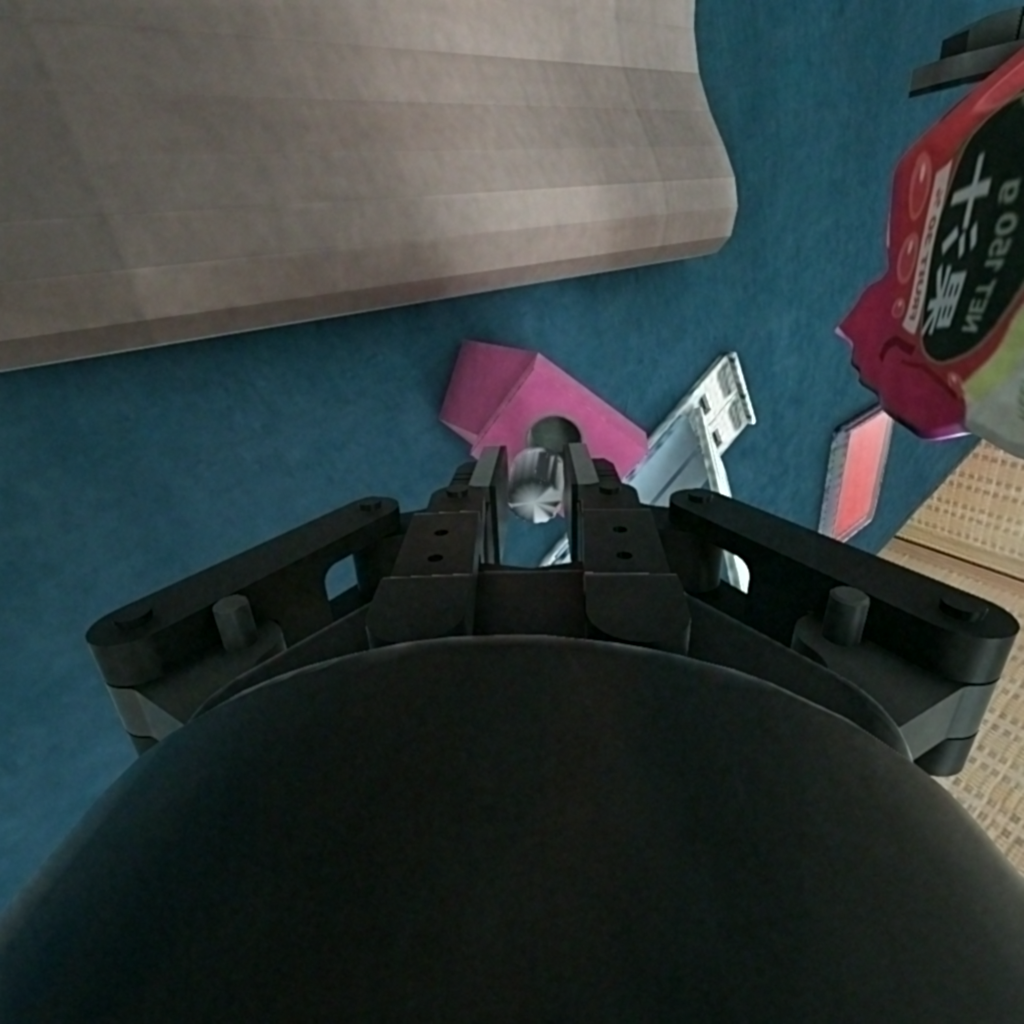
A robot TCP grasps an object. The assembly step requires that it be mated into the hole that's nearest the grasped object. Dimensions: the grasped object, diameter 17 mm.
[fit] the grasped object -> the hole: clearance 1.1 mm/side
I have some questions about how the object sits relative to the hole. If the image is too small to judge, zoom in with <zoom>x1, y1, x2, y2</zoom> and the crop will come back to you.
<zoom>480, 350, 640, 510</zoom>
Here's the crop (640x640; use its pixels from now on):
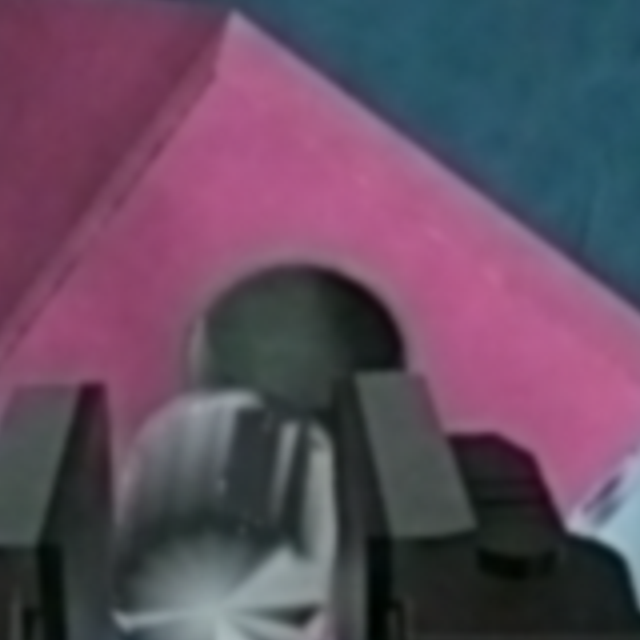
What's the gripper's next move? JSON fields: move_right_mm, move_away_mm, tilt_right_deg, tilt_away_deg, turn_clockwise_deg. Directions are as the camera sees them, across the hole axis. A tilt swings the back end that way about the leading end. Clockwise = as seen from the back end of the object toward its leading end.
{"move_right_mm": 3.4, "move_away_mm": 2.6, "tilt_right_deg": -1, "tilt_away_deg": -1, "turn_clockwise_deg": 0}
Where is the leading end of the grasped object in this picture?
[235, 483]
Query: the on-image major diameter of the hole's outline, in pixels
217
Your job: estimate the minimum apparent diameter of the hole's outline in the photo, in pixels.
196
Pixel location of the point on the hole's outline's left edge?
[191, 347]
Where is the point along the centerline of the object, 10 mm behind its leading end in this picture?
[224, 550]
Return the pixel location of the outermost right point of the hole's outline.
[405, 382]
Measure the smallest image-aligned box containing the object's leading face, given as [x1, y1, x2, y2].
[126, 385, 345, 576]
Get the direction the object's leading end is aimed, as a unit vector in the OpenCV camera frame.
[0.12, -0.56, 0.82]
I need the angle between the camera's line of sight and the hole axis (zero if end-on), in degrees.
25
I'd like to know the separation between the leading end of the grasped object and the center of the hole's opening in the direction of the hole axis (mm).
28.2
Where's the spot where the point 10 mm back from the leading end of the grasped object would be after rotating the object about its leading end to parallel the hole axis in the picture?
[222, 547]
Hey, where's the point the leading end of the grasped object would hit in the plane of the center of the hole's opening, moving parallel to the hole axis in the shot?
[264, 332]
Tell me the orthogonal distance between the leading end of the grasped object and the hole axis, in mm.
4.3
